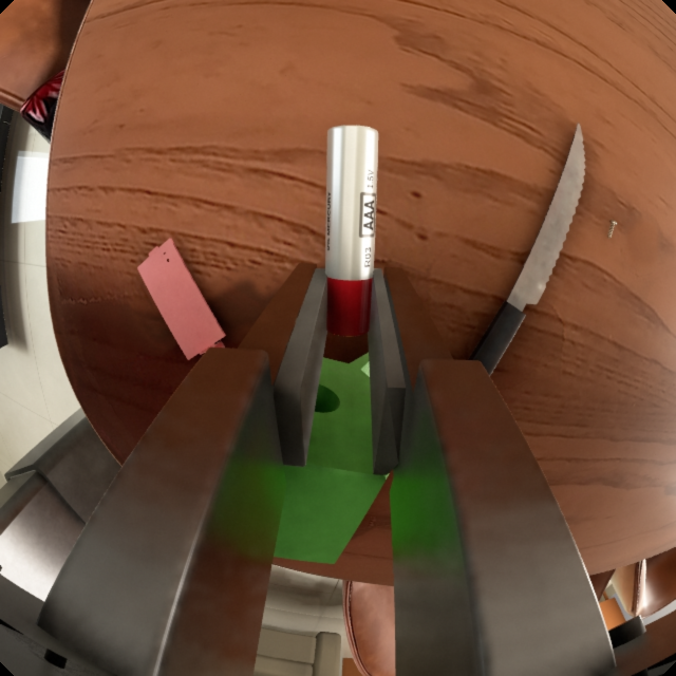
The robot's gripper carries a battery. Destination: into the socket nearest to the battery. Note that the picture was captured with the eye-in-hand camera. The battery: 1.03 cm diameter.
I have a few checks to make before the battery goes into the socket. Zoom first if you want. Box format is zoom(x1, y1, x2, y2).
zoom(150, 170, 470, 490)
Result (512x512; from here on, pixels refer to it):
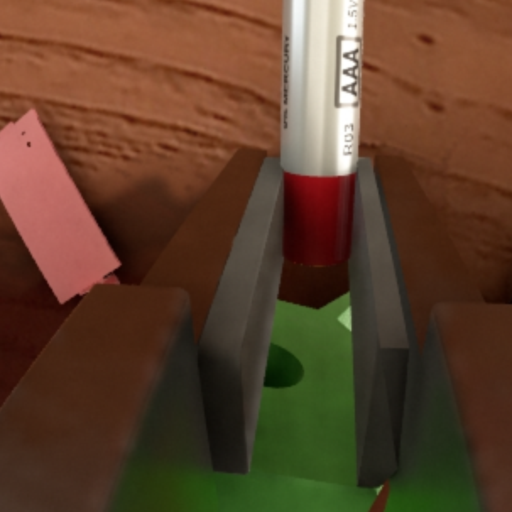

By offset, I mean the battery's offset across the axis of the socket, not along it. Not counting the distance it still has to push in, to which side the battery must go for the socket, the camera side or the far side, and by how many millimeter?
To the camera side, 3 mm.

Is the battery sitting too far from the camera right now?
Yes

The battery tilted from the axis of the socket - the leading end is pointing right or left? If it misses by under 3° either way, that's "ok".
right

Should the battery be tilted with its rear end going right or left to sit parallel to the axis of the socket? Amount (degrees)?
right, 15°

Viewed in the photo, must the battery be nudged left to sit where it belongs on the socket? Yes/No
Yes

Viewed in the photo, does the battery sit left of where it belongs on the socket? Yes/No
No

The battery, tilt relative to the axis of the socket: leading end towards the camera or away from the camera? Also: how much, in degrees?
away, 5°

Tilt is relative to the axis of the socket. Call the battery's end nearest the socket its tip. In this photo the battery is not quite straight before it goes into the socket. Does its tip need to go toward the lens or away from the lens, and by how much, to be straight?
Toward the lens, 5°
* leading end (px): (315, 260)
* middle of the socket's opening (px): (262, 361)
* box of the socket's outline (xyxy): [220, 338, 304, 387]
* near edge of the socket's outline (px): (254, 383)
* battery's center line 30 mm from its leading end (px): (322, 43)
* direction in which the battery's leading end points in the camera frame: [-0.02, 0.92, 0.40]
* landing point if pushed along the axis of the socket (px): (282, 359)
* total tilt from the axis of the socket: 16°
